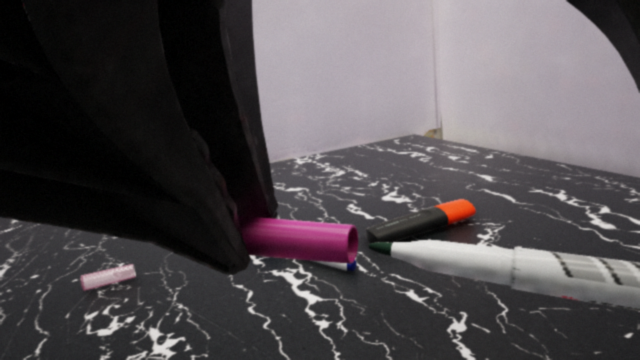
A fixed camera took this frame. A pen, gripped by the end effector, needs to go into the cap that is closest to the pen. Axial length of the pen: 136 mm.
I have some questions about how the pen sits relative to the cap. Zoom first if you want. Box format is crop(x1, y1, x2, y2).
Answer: crop(300, 140, 470, 310)
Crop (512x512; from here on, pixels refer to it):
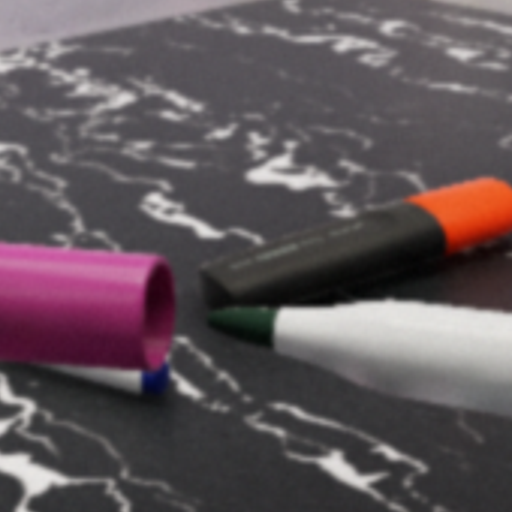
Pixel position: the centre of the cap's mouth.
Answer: [158, 313]
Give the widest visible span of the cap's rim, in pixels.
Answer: 100
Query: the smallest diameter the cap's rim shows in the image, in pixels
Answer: 29
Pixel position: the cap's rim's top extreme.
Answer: [162, 263]
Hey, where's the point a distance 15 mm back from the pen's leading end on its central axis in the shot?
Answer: [371, 343]
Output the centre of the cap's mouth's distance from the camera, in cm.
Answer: 11.6 cm
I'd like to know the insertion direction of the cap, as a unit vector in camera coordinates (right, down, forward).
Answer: [-0.93, -0.02, 0.38]
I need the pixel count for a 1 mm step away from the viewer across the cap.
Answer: 3.2
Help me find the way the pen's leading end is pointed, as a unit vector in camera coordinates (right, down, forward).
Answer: [-0.90, -0.07, 0.44]
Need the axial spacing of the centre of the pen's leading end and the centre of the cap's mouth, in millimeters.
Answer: 5
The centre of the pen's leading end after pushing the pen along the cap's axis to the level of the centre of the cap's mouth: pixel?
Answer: [159, 315]
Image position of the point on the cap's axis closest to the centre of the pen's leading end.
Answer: [206, 317]
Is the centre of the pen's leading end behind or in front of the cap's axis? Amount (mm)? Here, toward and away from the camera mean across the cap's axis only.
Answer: 0 mm
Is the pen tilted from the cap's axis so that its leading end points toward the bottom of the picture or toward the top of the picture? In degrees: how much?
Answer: 4° up
